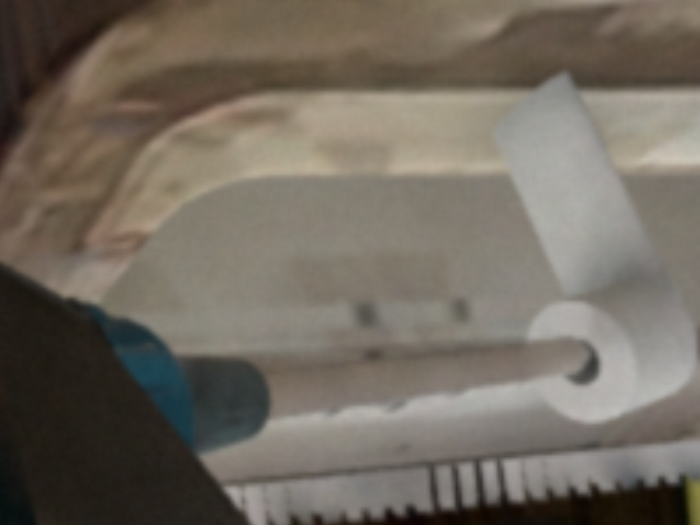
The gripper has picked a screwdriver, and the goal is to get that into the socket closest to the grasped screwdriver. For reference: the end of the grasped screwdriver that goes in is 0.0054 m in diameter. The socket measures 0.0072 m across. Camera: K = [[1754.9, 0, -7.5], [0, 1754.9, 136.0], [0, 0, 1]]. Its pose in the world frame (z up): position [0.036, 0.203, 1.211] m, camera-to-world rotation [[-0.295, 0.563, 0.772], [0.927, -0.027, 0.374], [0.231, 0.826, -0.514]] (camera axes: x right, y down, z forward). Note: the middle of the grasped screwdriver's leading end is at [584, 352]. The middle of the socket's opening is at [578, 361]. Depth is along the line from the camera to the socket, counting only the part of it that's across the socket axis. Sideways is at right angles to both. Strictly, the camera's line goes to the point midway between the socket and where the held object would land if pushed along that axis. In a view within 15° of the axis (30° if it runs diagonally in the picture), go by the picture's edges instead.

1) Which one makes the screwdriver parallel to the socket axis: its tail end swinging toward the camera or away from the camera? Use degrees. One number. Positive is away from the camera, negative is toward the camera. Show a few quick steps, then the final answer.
Leading end at [584, 352]
50 mm back along its center line: [431, 372]
If it were straight, that would be at [362, 433]
The difference has a component of 76.7 px toward the camera
At about 6.0 px/mm, that's 76.7 / 6.0 = 12.8 mm
Its tail end leans asin(12.8 / 50) = 15° that way, so its leading end points away from the camera
Final answer: 15
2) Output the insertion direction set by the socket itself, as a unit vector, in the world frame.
[0.17, 0.95, -0.24]
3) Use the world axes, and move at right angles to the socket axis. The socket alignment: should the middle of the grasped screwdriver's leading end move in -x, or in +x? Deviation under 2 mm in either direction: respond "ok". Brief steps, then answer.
Move down in the image ≈ 0.9 mm, along [0.24, 0.20, 0.95]
Move away from the camera ≈ 3.9 mm, along [0.95, -0.22, -0.20]
x: 0.9 × 0.24 + 3.9 × 0.95 = 3.9 mm
Final answer: +x
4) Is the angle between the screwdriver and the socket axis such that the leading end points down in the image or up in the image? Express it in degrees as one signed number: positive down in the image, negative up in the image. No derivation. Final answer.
5
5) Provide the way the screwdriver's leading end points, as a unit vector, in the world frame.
[0.43, 0.88, -0.21]
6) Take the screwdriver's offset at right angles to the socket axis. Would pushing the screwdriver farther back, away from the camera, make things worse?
No
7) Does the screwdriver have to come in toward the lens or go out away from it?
out
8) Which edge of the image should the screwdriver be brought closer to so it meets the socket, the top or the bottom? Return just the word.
bottom
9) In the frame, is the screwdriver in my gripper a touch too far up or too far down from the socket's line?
up
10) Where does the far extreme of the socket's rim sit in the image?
[559, 368]
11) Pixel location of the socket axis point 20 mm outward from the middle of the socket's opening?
[497, 391]
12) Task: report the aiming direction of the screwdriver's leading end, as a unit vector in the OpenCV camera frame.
[0.64, 0.05, 0.77]
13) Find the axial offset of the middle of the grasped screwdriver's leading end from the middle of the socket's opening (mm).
3.2 mm
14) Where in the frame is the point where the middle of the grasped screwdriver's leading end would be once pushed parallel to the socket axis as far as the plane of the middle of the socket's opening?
[597, 348]
